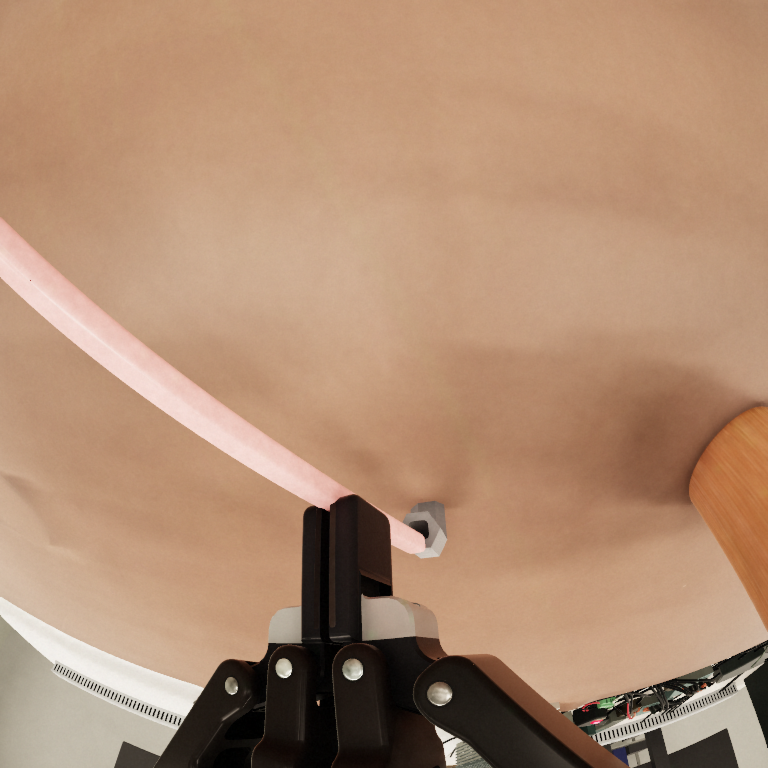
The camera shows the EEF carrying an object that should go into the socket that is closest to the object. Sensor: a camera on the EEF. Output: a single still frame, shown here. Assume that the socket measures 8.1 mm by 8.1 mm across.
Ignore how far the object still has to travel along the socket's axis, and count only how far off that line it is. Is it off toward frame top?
No

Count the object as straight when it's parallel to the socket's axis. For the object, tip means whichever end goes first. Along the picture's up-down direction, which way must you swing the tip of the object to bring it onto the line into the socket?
Upward

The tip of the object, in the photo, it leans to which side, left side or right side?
right

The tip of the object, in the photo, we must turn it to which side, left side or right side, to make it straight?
left
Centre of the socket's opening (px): (418, 530)
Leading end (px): (418, 545)
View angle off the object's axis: 25 degrees
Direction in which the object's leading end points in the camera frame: [0.45, 0.54, 0.71]
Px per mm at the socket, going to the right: 2.5
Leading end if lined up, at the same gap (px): (418, 529)
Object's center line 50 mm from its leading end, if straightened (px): (391, 521)
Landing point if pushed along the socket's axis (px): (418, 545)
